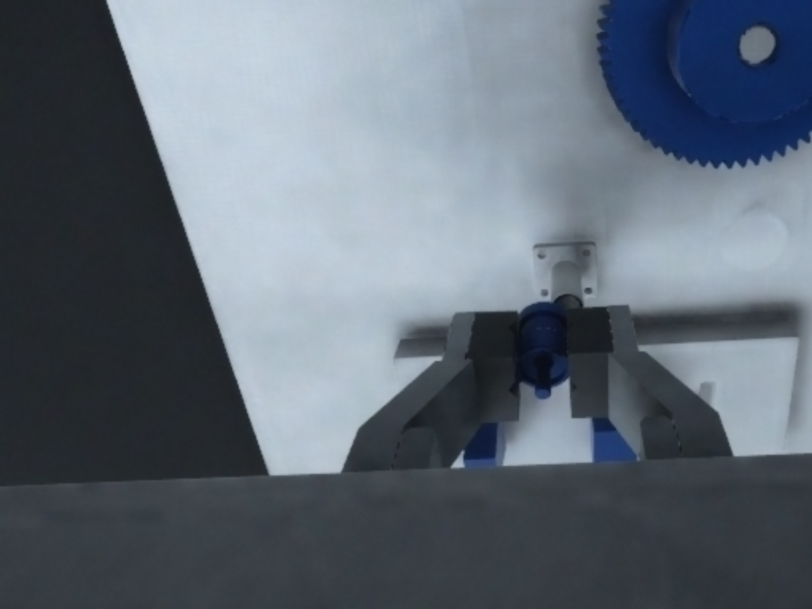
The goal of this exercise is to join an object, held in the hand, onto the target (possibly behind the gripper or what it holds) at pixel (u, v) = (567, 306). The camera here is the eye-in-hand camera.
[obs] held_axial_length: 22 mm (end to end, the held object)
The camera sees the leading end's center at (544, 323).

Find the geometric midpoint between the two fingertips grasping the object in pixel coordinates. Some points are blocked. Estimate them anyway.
(543, 327)
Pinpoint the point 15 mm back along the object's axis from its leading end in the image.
(543, 370)
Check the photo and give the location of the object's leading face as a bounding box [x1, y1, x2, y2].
[516, 300, 572, 345]
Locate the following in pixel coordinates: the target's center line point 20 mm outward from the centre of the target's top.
(570, 364)
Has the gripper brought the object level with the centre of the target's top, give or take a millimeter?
no
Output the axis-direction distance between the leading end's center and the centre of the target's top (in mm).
4.5 mm
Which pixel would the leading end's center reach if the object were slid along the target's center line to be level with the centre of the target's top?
(544, 311)
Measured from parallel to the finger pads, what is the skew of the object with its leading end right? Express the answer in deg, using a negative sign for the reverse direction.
0.0
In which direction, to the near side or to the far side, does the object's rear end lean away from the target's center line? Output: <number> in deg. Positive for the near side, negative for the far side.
-1.8
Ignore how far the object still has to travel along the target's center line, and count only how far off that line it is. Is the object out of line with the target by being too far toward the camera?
No
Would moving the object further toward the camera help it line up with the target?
Yes
